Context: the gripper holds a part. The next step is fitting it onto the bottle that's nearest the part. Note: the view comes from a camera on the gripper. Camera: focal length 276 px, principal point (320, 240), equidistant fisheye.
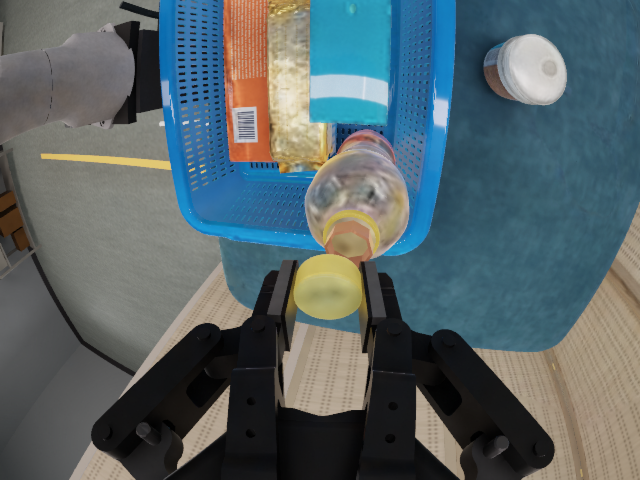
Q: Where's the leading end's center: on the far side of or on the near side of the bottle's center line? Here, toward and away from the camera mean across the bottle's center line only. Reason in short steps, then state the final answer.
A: Leading end at (328, 277), bottle at (348, 250)
Gap along the axis ≈ 15.2 mm
Pushed straight on, it lands at (334, 259)
Its miss has a component of 11.3 px to the far side
Scale that way ≈ 1.68 px/mm
Offset = 11.3 / 1.68 = 6.7 mm
=> Far side
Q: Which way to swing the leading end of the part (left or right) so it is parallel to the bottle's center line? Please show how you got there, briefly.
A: Leading end at (328, 277)
10 mm back along its center line: (327, 293)
If it were straight, that would be at (324, 291)
The difference has a component of 3.4 px right
At about 2.33 px/mm, that's 3.4 / 2.33 = 1.5 mm
Its rear end leans asin(1.5 / 10) = 9° that way, so its leading end points left
=> Right
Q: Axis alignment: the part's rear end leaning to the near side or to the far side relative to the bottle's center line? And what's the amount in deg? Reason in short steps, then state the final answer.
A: If it were straight, the part would be seen about 39° from end-on
It's seen about 44° from end-on
Its rear end leans 44 - 39 = 5° to the far side, so its leading end points to the near side
=> 5° to the far side
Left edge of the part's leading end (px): (297, 272)
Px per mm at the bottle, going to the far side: 1.7
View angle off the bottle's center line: 33°
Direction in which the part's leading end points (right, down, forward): [0.07, -0.59, 0.80]
